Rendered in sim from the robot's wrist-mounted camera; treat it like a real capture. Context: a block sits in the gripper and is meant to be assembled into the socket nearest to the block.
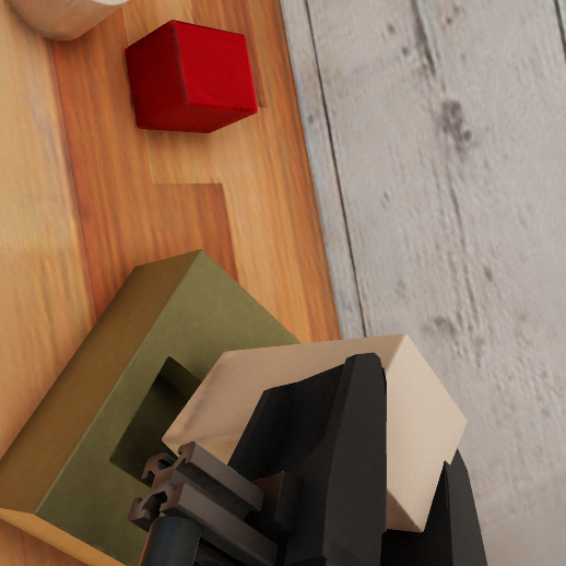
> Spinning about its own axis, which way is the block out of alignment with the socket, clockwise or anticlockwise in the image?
It's out clockwise.
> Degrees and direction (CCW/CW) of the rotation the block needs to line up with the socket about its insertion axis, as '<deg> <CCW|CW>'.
8.9 CCW
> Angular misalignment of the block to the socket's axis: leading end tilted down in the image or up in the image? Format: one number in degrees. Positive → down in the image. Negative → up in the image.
0.4
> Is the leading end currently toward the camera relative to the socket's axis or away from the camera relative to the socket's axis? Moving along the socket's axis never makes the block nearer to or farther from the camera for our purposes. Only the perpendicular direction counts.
away
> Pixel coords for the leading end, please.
(227, 429)
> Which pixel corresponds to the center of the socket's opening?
(182, 435)
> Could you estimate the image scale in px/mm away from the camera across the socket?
3.1
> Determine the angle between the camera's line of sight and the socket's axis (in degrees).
34.4°
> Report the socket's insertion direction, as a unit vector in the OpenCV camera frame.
[-0.76, 0.16, 0.63]
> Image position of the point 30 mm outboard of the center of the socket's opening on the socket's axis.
(252, 437)
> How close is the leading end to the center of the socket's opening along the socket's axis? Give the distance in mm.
14 mm
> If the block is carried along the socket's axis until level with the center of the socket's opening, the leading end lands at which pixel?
(195, 429)
